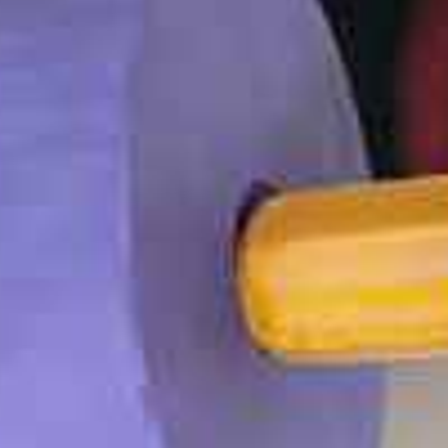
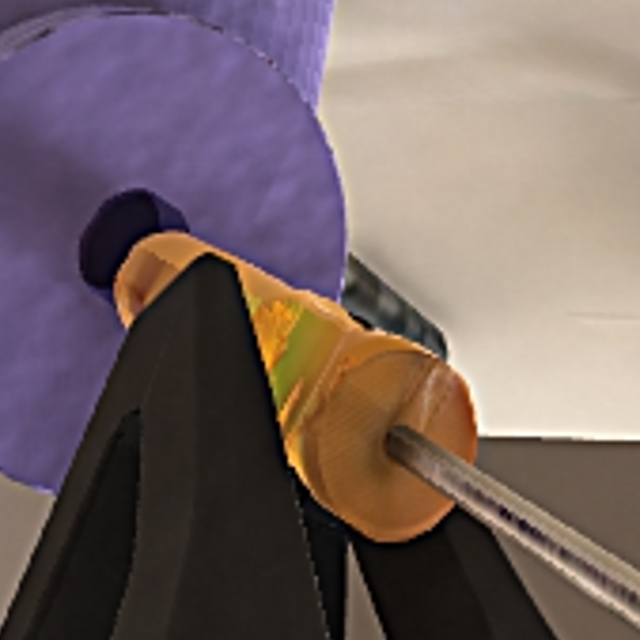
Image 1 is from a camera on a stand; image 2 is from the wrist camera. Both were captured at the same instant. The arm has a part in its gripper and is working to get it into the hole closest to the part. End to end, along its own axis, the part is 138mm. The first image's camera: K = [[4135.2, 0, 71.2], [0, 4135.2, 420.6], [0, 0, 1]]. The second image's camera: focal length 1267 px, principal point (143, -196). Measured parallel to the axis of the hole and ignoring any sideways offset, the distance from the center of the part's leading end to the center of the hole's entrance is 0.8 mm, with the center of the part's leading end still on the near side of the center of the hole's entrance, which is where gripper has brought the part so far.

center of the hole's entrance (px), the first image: (267, 269)
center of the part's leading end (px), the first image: (256, 281)
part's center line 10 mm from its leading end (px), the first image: (385, 270)
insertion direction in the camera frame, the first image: [-0.92, 0.08, 0.39]
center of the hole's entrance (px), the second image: (135, 250)
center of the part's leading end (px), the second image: (160, 283)
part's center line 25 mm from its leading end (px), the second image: (247, 341)
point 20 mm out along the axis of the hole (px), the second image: (198, 292)
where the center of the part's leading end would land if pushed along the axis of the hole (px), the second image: (158, 281)
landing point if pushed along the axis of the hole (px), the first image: (247, 282)
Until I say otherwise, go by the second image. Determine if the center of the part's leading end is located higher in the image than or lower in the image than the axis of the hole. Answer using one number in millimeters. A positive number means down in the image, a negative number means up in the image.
+3.8
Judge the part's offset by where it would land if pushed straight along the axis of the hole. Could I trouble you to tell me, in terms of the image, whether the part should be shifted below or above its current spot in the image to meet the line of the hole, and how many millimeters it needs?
Above, 3.8 mm
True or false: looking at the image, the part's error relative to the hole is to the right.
True
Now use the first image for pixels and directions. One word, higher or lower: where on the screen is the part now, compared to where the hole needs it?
lower
